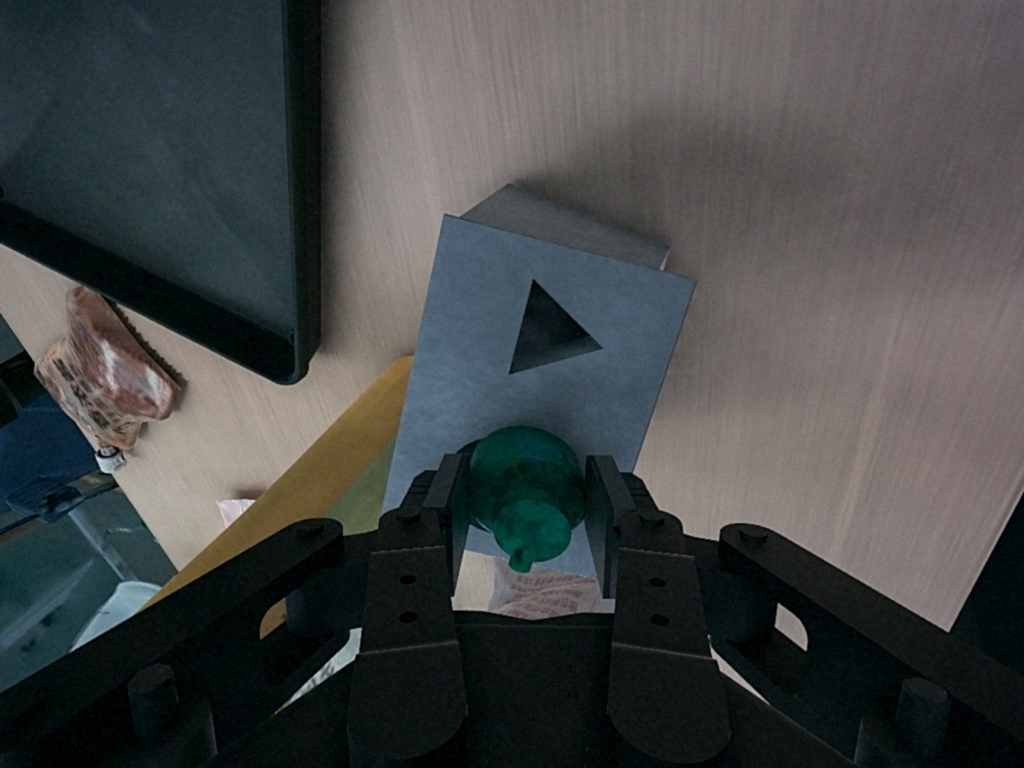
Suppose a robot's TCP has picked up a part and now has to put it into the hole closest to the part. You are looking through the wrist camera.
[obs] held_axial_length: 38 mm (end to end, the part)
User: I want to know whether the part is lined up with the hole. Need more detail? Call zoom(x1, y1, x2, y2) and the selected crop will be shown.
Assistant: zoom(350, 350, 610, 610)
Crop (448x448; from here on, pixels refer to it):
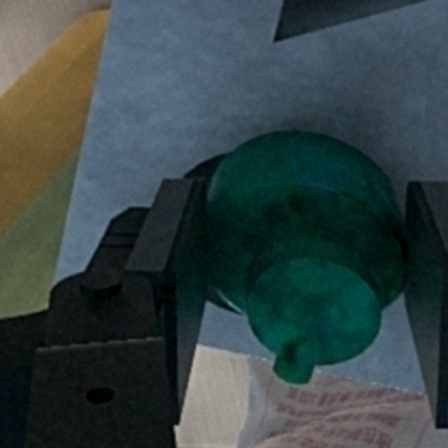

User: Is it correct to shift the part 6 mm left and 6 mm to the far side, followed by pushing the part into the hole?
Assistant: Yes. It's already straight, so go ahead.

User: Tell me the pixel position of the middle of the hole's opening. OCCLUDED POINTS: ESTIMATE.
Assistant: (270, 236)

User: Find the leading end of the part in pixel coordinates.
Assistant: (305, 207)

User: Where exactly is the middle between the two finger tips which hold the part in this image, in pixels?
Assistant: (306, 250)

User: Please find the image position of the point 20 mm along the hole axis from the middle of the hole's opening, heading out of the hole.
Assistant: (269, 290)

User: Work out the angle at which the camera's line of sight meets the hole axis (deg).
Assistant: 26

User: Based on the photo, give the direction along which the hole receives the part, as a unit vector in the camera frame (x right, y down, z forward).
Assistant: [0.00, -0.26, 0.96]

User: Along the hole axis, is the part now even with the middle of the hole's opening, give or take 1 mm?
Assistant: yes

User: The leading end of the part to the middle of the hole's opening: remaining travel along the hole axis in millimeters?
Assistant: 0 mm

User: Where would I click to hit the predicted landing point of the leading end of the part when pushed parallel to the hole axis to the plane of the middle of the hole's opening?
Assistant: (305, 206)
